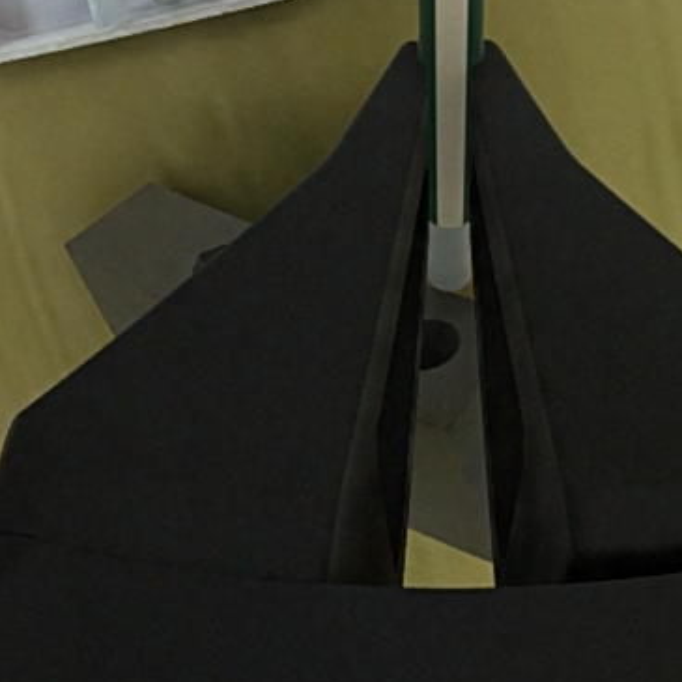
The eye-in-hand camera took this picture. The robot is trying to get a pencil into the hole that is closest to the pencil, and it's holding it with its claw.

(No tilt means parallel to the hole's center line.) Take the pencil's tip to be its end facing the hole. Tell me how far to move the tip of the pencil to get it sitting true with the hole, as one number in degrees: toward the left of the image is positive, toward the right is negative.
-8°

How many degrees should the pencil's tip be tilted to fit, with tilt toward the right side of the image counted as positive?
8°

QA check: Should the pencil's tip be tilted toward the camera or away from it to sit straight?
The tip should be tilted 17° toward the camera.

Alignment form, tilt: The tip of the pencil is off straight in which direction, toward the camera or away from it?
The tip is off straight by 17° away from the camera.

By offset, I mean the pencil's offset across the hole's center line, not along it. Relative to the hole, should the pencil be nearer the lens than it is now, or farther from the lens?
Nearer

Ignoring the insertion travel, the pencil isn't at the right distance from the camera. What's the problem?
It's too far from the camera.

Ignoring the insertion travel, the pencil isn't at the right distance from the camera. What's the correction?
Bring it closer to the camera.

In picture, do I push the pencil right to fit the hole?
No

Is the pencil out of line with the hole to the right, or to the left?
right
